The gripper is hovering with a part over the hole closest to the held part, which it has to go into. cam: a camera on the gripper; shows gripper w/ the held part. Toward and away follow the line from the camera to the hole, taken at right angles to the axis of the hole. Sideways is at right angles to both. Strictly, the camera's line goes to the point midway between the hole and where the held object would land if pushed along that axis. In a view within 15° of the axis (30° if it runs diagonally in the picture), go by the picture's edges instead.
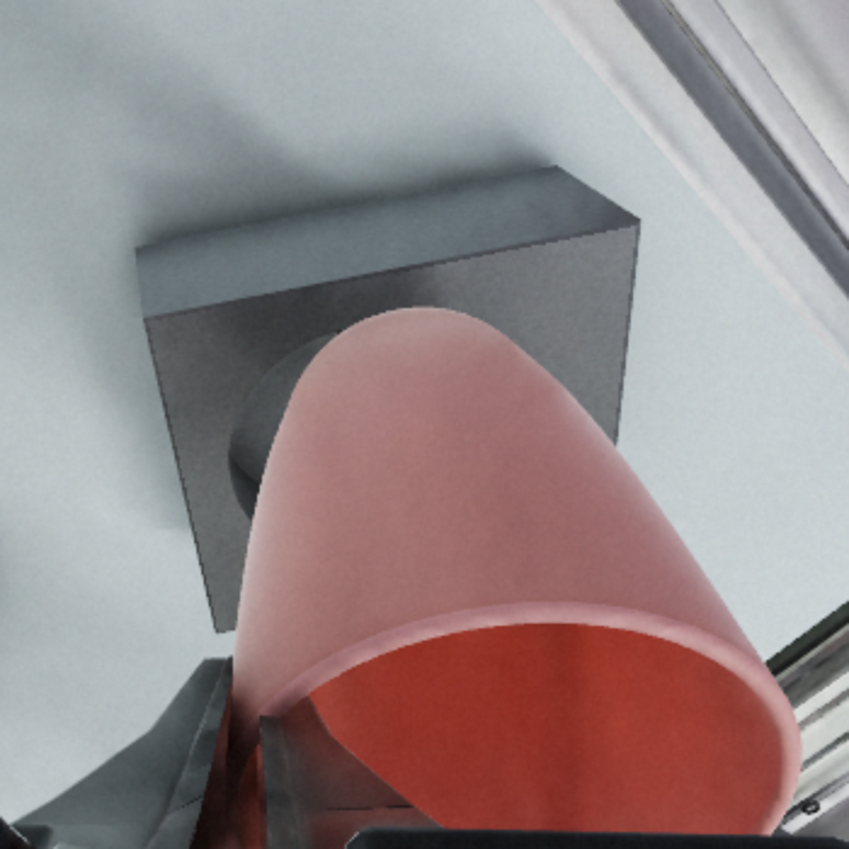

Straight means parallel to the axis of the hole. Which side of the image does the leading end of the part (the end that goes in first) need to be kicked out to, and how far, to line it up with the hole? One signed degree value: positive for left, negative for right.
9°
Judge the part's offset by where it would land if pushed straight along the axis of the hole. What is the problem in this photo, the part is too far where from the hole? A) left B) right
B
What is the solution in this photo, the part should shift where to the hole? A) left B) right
A
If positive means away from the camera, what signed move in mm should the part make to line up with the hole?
+24.6 mm
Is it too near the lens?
Yes
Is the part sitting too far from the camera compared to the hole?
No
